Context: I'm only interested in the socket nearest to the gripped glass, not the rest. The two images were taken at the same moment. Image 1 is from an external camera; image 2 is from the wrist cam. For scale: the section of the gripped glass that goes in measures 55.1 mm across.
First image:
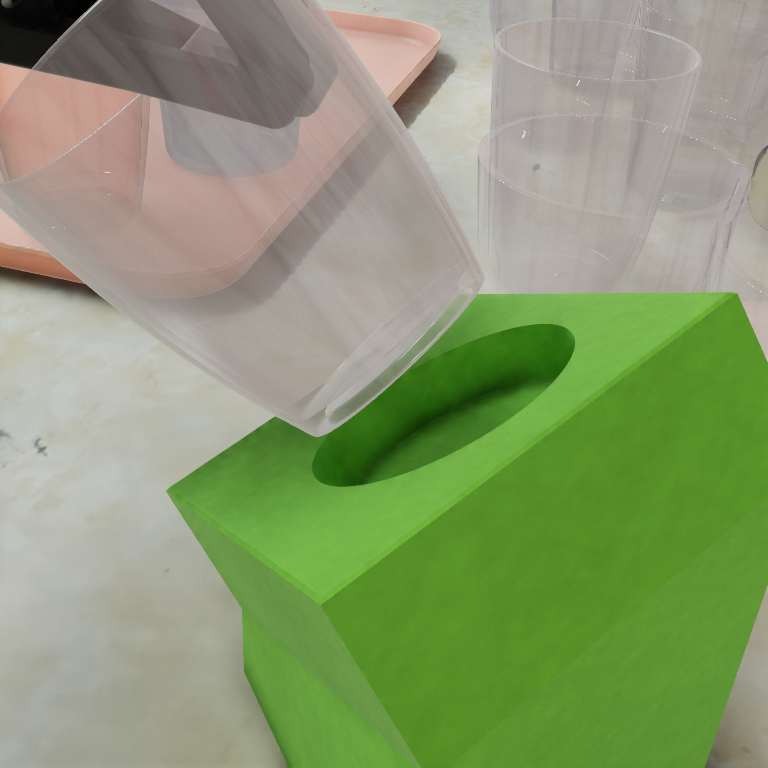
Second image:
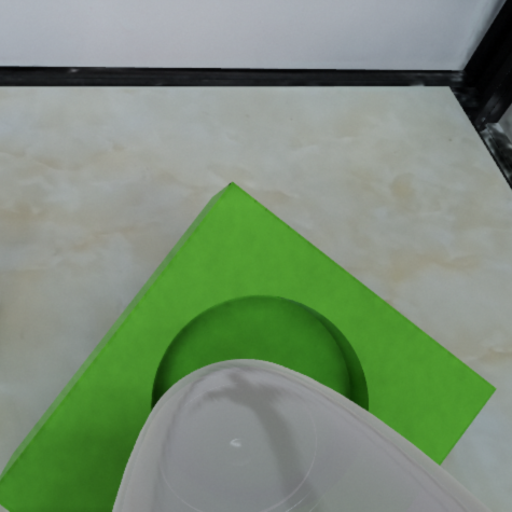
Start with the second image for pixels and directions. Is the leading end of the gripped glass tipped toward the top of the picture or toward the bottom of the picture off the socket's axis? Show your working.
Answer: Leading end at x=237, y=446
20 mm back along its center line: x=256, y=499
If it were straight, that would be at x=255, y=474
The difference has a component of 26.7 px toward the bottom of the picture
At about 4.71 px/mm, that's 26.7 / 4.71 = 5.7 mm
Its tail end leans asin(5.7 / 20) = 17° that way, so its leading end points toward the top of the picture
So: up
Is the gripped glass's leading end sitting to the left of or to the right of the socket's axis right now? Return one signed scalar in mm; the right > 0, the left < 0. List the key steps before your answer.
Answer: Leading end at x=237, y=446, socket at x=260, y=404
Gap along the axis ≈ 8.8 mm
Pushed straight in, it lands at x=230, y=436
Its miss has a component of 30.1 px to the left
Scale that way ≈ 3.79 px/mm
Offset = 30.1 / 3.79 = 7.9 mm
So: -7.9
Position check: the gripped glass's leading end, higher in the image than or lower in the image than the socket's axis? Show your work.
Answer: Leading end at x=237, y=446, socket at x=260, y=404
Gap along the axis ≈ 8.8 mm
Pushed straight in, it lands at x=230, y=436
Its miss has a component of 31.7 px toward the bottom of the picture
Scale that way ≈ 3.85 px/mm
Offset = 31.7 / 3.85 = 8.2 mm
So: lower
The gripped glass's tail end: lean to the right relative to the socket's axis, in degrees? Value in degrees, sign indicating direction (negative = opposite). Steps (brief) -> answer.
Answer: Leading end at x=237, y=446
20 mm back along its center line: x=256, y=499
If it were straight, that would be at x=255, y=474
The difference has a component of 1.8 px to the right
At about 4.63 px/mm, that's 1.8 / 4.63 = 0.4 mm
Its tail end leans asin(0.4 / 20) = 1° that way, so its leading end points to the left
So: +1
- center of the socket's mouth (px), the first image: x=440, y=400
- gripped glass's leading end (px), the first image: x=399, y=356
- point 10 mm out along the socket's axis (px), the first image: x=416, y=357
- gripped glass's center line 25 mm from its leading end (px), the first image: x=314, y=266
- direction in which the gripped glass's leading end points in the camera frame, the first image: [0.69, 0.72, 0.13]
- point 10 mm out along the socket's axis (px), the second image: x=270, y=414
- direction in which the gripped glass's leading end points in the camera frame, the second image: [-0.05, -0.26, 0.96]
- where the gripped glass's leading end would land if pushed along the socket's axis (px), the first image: x=419, y=392
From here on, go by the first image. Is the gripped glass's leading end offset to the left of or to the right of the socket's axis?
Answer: left
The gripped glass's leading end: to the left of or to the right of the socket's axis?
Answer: left
